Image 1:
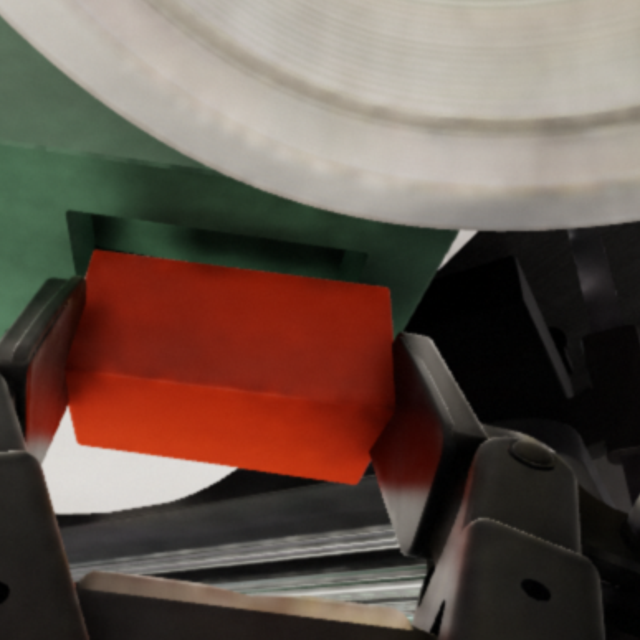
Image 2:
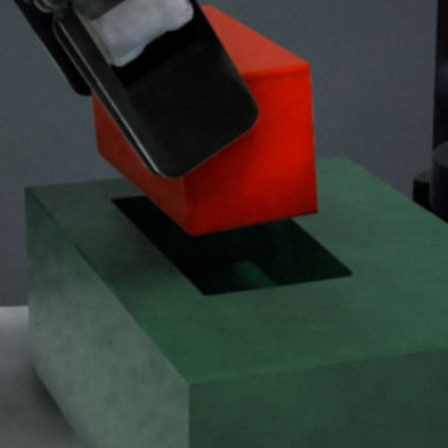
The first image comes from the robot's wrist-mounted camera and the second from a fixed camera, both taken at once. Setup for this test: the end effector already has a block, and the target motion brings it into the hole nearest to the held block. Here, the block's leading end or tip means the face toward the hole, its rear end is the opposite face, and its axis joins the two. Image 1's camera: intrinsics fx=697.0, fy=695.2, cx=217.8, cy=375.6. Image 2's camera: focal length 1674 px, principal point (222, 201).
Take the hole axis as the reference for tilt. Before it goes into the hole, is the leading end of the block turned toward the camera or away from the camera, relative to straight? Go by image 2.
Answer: away
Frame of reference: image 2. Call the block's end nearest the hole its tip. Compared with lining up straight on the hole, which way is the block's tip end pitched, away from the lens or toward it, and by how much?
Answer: Away from the lens, 1.8°
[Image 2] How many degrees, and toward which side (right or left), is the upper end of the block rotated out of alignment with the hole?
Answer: 3.5° to the left
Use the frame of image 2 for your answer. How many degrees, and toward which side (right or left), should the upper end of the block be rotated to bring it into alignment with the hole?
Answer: 3.5° to the right
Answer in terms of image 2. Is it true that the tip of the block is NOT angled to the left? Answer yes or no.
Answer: yes
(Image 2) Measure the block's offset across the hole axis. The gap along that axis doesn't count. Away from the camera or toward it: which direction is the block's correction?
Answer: Toward the camera.
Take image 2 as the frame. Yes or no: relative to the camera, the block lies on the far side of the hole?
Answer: Yes
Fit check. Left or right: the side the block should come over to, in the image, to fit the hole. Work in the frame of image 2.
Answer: Right
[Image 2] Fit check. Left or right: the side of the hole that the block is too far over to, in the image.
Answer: Left
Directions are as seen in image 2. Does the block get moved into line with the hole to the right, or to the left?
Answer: right
